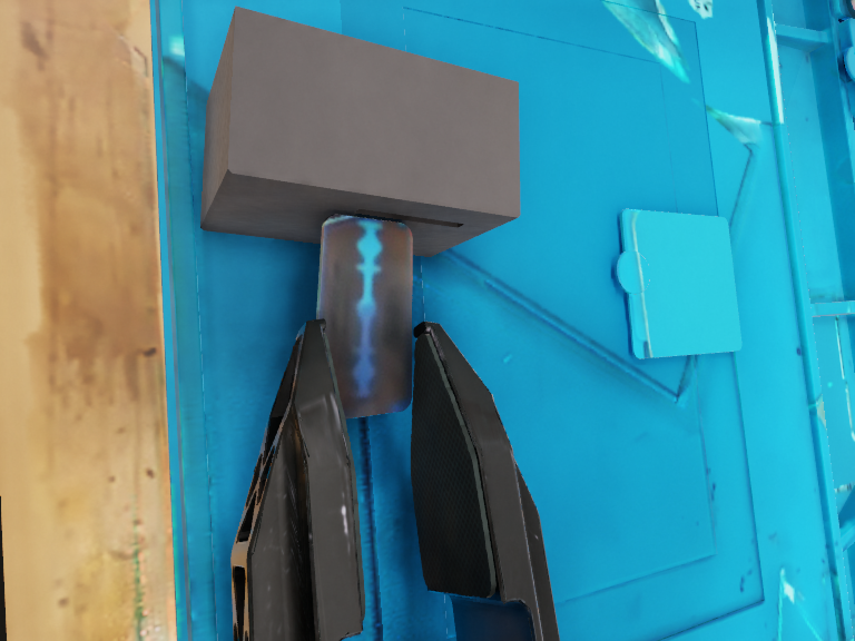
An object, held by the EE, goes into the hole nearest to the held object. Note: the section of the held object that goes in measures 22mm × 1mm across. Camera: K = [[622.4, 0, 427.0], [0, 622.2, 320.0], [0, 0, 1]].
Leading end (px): [370, 218]
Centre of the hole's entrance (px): [410, 218]
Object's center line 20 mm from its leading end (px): [365, 316]
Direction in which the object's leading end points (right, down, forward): [0.04, -1.00, 0.01]
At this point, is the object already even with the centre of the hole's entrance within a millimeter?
Yes
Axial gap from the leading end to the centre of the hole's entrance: 1.0 mm
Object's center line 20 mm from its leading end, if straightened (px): [368, 315]
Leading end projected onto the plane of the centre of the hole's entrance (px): [370, 213]
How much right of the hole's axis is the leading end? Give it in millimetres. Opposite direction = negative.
-8.4
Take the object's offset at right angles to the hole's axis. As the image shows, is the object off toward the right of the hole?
No
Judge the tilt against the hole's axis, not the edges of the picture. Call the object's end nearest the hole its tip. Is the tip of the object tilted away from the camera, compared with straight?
No
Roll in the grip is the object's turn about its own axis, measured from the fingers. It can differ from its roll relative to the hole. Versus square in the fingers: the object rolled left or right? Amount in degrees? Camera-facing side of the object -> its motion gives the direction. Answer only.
Right, 7 degrees
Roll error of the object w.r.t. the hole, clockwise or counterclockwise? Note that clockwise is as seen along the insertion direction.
Clockwise
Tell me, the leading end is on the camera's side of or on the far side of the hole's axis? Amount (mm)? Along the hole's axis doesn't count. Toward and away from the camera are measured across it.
Camera's side, 3.0 mm
